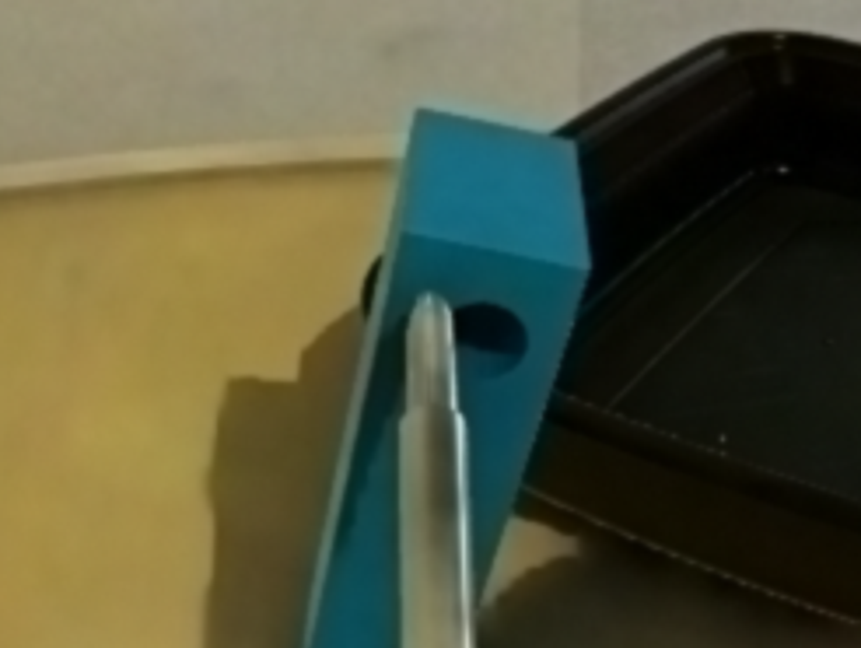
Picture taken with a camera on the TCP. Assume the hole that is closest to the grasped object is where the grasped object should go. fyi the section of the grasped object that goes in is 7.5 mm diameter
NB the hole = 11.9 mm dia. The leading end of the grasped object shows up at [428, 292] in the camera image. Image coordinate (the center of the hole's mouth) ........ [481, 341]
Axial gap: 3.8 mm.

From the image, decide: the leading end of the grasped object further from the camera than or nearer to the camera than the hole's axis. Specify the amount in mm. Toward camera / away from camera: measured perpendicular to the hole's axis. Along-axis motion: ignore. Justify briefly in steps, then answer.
Leading end at [428, 292], hole at [481, 341]
Gap along the axis ≈ 3.8 mm
Pushed straight in, it lands at [429, 277]
Its miss has a component of 61.5 px nearer to the camera
Scale that way ≈ 6.64 px/mm
Offset = 61.5 / 6.64 = 9.3 mm
Answer: 9.3 mm nearer

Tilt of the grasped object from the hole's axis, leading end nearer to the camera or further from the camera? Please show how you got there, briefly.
If it were straight, the grasped object would be seen about 31° from end-on
It's seen about 42° from end-on
Its tail end leans 42 - 31 = 11° further from the camera, so its leading end points nearer to the camera
Answer: nearer

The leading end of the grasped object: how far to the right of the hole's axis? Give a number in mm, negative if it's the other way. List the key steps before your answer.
Leading end at [428, 292], hole at [481, 341]
Gap along the axis ≈ 3.8 mm
Pushed straight in, it lands at [429, 277]
Its miss has a component of 54.9 px to the left
Scale that way ≈ 7.89 px/mm
Offset = 54.9 / 7.89 = 7.0 mm
Answer: -7.0
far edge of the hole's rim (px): [479, 379]
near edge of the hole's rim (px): [484, 302]
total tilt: 12°
